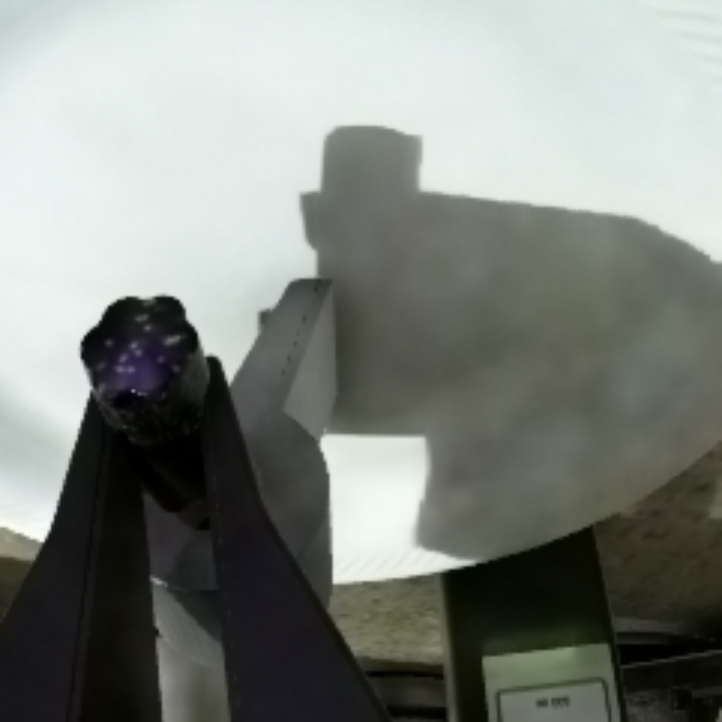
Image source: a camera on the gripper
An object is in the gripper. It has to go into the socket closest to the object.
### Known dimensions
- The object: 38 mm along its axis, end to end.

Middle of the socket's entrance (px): (214, 486)
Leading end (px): (183, 468)
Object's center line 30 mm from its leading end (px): (149, 374)
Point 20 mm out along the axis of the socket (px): (197, 421)
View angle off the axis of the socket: 32°
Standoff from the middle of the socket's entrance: 11.1 mm
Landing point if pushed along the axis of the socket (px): (193, 501)
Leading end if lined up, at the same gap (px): (205, 452)
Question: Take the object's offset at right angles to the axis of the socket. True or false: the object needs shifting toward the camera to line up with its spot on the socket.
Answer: False
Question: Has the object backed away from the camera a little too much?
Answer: No
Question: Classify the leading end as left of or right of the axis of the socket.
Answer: Left
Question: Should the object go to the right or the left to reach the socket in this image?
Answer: The right
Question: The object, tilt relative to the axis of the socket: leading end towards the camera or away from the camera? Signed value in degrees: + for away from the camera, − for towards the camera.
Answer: 8
